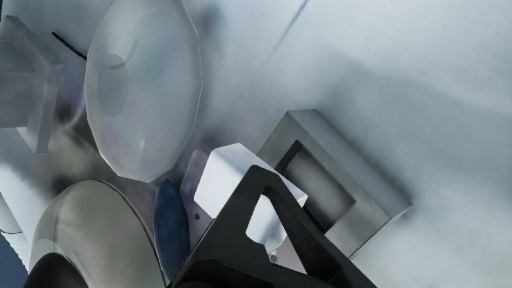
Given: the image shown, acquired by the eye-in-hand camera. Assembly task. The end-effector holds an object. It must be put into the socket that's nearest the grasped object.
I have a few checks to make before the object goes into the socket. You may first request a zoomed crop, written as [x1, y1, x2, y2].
[190, 88, 390, 288]
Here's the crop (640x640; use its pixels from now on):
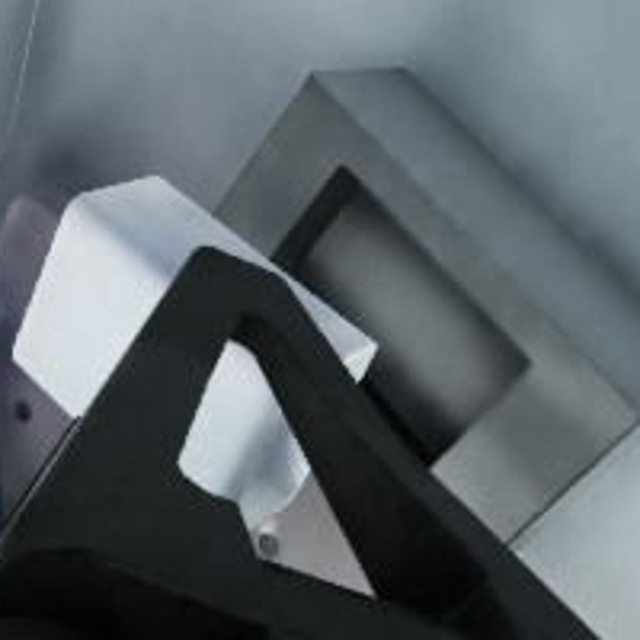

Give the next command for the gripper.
Tilt the object's back end 5° toward the top of the picture, pivoting on its leading end. Twist it 10° clockwise, as seen from its back end. Shift the object 6.3 mm toward the bottom of the picture and 9.8 mm nearer to the camera. Then push it straight in.

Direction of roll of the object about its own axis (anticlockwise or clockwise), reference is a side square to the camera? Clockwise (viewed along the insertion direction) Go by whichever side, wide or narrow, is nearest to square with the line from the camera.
anticlockwise
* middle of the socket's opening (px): (374,325)
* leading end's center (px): (227,332)
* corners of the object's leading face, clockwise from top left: (162,171), (380,341), (294,498), (98,325)
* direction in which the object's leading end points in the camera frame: [0.60, -0.17, 0.78]
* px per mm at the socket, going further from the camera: 4.9
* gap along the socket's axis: 26.2 mm
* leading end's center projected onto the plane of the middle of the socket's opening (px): (319,305)
